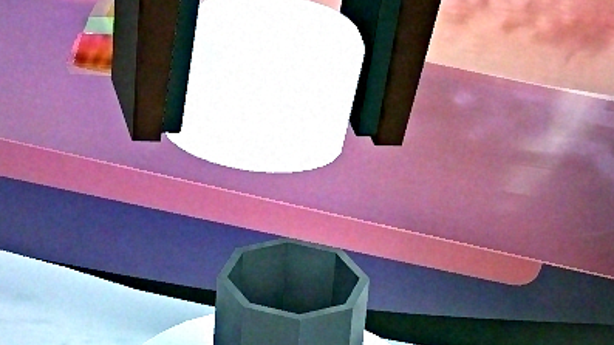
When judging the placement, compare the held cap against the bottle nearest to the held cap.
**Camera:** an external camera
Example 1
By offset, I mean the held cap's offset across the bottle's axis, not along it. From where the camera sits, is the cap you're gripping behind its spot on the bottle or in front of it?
Behind

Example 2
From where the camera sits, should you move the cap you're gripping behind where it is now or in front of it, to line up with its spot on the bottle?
In front

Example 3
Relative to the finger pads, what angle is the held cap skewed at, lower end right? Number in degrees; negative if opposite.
-1

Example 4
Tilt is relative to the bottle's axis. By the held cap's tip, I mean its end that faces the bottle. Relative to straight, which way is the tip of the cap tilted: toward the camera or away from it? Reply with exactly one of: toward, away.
toward

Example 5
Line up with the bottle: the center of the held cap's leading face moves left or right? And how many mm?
right, 7.8 mm

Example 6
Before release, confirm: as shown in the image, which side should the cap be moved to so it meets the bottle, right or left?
Right
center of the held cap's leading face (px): (252, 133)
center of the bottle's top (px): (292, 277)
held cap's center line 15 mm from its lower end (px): (265, 43)
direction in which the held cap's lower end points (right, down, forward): [-0.14, 0.89, 0.44]
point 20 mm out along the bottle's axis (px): (301, 166)
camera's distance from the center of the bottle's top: 44.0 cm
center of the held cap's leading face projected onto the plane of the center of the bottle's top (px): (245, 237)
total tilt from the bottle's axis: 7°
